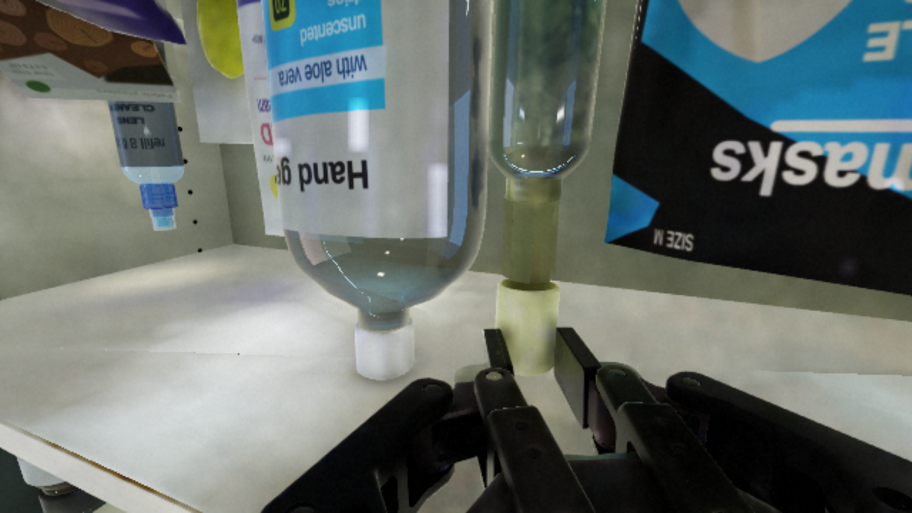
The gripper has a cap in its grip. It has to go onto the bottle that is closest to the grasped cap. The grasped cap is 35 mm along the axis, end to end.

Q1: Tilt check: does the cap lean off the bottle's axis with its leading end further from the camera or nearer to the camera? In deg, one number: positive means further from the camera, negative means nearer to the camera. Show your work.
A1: Leading end at x=528, y=283
30 mm back along its center line: x=525, y=353
If it were straight, that would be at x=525, y=351
The difference has a component of 2.4 px nearer to the camera
At about 1.12 px/mm, that's 2.4 / 1.12 = 2.1 mm
Its back end leans asin(2.1 / 30) = 4° that way, so its leading end points further from the camera
=> 4
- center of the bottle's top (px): x=528, y=275
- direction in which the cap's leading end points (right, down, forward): [0.01, -0.98, -0.18]
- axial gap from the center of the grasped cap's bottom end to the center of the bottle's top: 3.5 mm
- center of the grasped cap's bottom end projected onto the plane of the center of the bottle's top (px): x=528, y=275
